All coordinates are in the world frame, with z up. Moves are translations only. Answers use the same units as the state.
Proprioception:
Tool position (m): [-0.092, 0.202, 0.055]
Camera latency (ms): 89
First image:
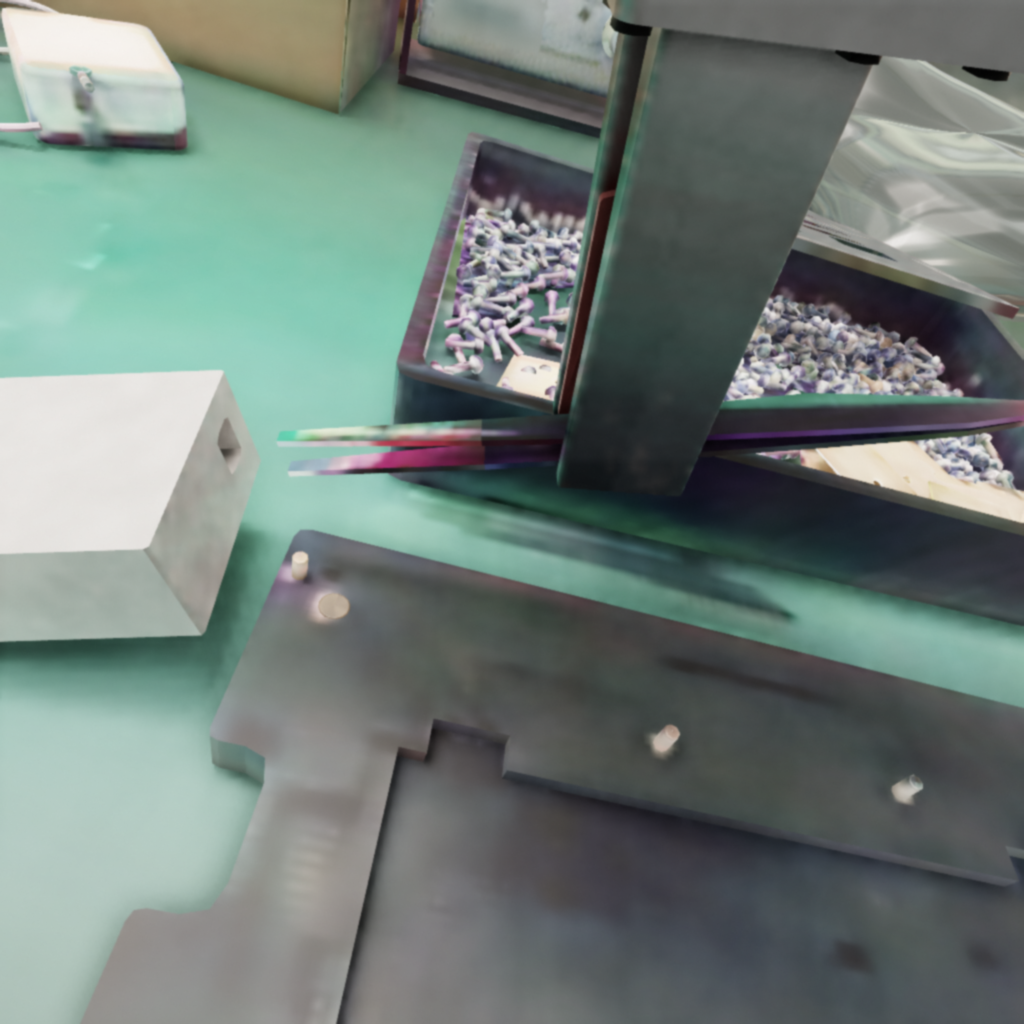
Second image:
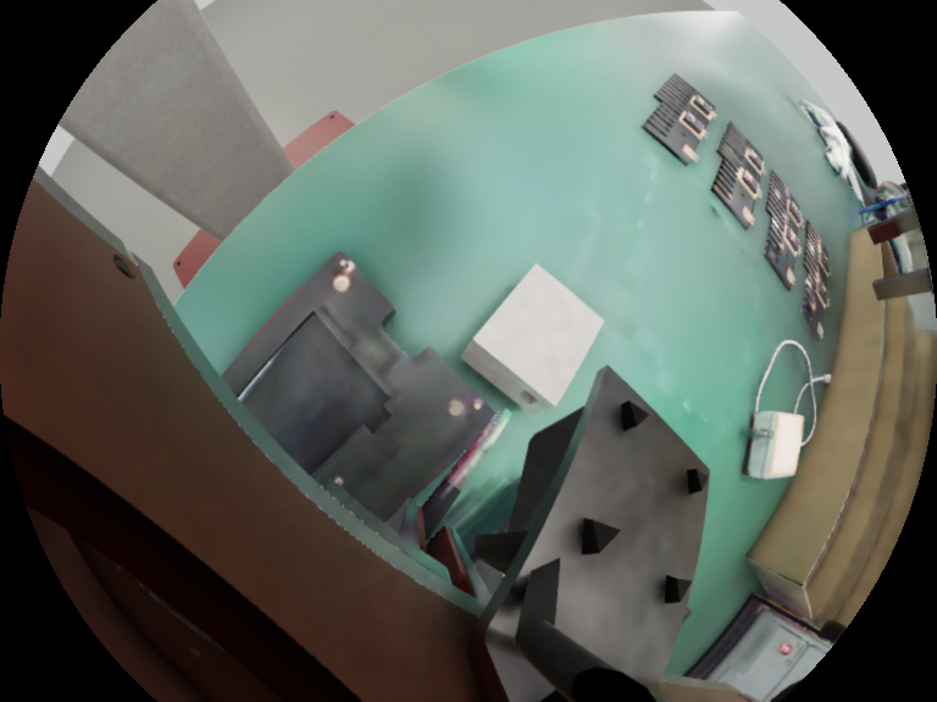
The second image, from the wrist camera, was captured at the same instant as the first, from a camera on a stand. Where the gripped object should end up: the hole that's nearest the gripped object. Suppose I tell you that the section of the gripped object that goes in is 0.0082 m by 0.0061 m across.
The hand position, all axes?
[-0.092, 0.202, 0.055]
